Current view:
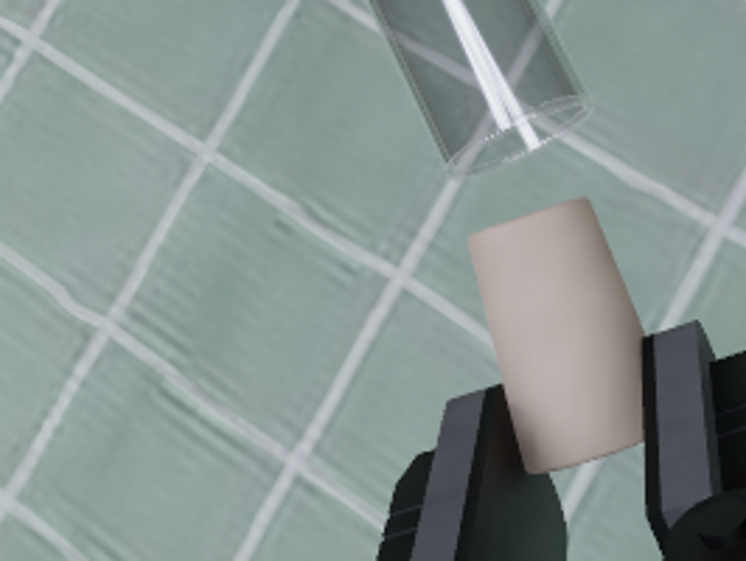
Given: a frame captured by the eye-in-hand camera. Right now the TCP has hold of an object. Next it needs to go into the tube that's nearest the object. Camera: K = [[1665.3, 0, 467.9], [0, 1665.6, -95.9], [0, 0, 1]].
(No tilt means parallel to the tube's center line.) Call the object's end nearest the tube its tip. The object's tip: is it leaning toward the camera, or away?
toward

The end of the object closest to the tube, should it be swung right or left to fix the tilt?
It should be swung left.

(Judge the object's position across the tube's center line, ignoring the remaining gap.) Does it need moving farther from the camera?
No.

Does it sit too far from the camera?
Yes.

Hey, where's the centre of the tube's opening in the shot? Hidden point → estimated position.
(523, 143)

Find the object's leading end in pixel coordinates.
(527, 216)

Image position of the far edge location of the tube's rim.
(528, 155)

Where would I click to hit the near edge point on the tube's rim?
(517, 129)

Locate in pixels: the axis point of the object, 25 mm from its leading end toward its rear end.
(595, 423)

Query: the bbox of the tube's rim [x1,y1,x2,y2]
[457, 107, 587, 177]

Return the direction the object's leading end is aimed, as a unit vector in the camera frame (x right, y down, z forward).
[-0.31, -0.93, 0.21]

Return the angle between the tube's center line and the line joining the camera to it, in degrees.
79°

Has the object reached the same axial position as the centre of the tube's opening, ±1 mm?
no

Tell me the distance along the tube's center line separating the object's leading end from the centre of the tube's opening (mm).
7 mm

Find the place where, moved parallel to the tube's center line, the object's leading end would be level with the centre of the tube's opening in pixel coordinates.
(500, 161)
